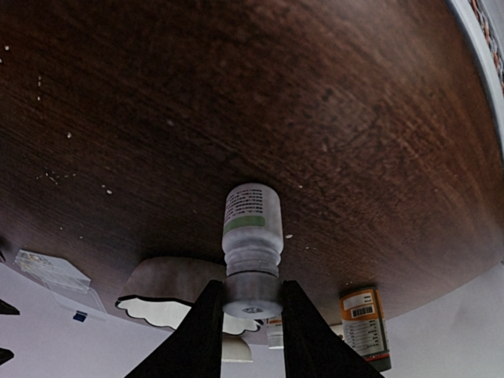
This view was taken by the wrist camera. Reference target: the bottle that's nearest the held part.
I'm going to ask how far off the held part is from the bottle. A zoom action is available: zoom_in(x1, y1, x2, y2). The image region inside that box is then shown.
zoom_in(210, 240, 320, 350)
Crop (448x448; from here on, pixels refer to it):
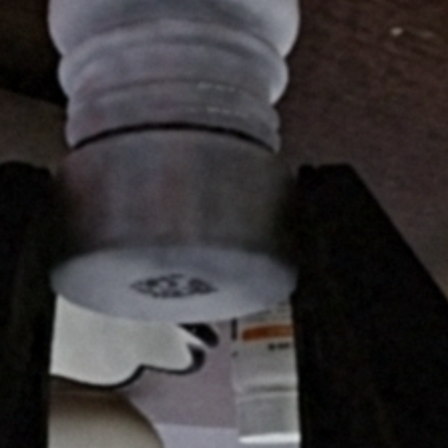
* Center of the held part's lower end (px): (173, 186)
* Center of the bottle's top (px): (172, 169)
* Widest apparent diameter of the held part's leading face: 243 px
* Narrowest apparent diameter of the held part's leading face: 103 px
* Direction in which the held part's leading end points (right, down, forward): [0.00, -0.65, 0.76]
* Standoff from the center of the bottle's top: 2 mm
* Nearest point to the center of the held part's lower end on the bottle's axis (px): (172, 187)
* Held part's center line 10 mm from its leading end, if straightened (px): (173, 274)
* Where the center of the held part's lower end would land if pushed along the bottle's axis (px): (173, 168)
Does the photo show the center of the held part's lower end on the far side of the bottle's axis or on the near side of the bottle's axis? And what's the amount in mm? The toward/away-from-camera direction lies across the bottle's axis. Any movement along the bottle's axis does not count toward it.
0 mm
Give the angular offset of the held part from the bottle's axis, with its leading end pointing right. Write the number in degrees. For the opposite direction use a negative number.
0
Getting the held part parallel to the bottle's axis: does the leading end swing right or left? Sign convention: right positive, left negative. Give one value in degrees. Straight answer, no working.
0
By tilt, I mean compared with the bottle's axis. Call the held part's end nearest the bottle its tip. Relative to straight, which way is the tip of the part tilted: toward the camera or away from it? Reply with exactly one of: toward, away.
away
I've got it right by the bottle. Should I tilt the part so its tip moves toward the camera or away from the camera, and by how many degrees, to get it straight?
Tip toward the camera, 5°
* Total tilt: 5°
